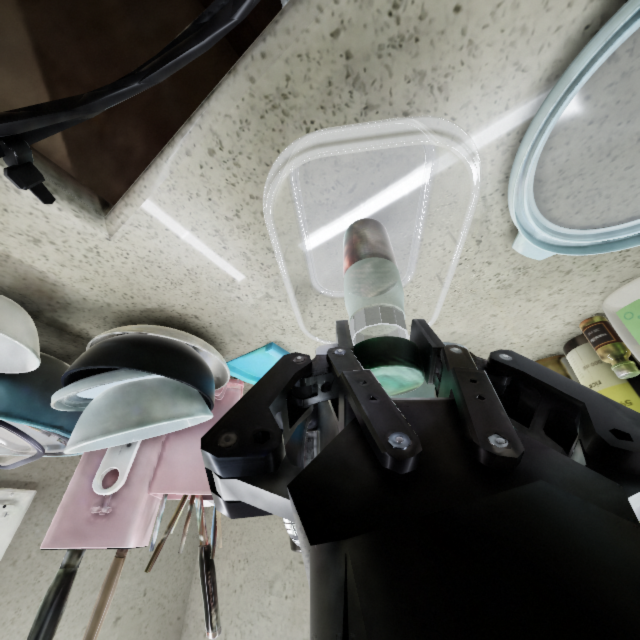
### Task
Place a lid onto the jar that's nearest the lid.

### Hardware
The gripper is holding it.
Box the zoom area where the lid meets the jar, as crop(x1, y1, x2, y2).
crop(310, 260, 460, 410)
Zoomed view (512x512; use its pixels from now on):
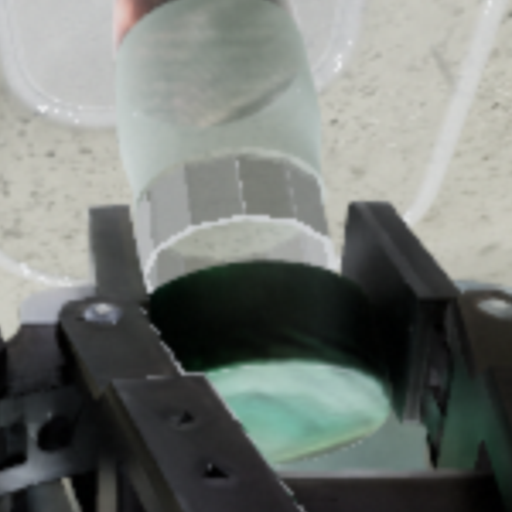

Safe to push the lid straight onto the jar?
No. Shift the lid 8.5 mm to the far side. Then guide it straight on.
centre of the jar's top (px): (237, 272)
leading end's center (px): (246, 325)
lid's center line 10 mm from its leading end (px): (254, 379)
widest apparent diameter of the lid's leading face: 249 px
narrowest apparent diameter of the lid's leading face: 122 px
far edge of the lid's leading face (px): (254, 380)
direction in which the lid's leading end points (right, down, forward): [0.01, -0.80, 0.60]

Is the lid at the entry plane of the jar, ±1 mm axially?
no
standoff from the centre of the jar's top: 16.2 mm
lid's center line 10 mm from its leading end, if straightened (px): (254, 379)
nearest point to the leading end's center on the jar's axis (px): (249, 349)
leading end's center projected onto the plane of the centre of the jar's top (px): (234, 247)
